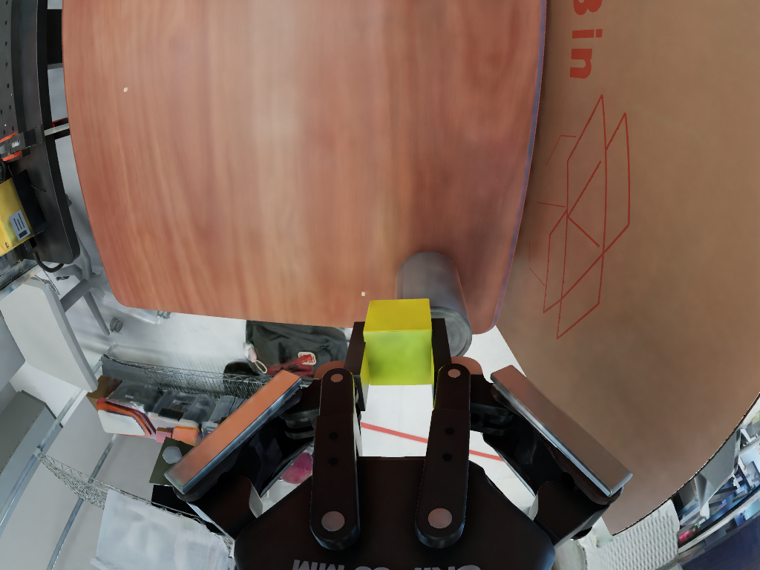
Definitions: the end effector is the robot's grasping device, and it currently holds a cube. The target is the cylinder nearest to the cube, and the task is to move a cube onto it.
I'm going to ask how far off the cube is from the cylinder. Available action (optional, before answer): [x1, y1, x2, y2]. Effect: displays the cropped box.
[260, 190, 530, 460]
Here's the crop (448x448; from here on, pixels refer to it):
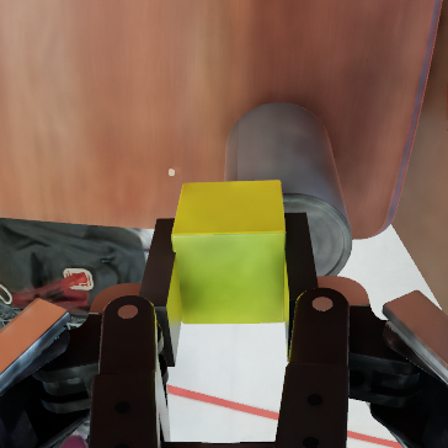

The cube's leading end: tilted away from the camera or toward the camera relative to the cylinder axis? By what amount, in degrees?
Away, 7 deg

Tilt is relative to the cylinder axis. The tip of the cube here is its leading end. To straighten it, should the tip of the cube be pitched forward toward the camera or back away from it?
The tip should be pitched forward toward the camera.
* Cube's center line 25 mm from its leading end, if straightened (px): (232, 281)
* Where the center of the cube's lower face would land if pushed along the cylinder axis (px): (234, 214)

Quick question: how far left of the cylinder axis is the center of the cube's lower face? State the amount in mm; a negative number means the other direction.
16.3

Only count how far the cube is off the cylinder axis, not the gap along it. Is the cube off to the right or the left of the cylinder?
It's off to the left.
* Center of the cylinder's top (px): (286, 247)

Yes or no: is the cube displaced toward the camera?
Yes
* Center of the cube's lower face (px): (233, 224)
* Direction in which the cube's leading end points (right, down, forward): [0.08, -0.43, 0.90]
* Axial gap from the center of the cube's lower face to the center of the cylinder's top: 5.2 mm
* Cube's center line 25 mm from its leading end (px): (231, 273)
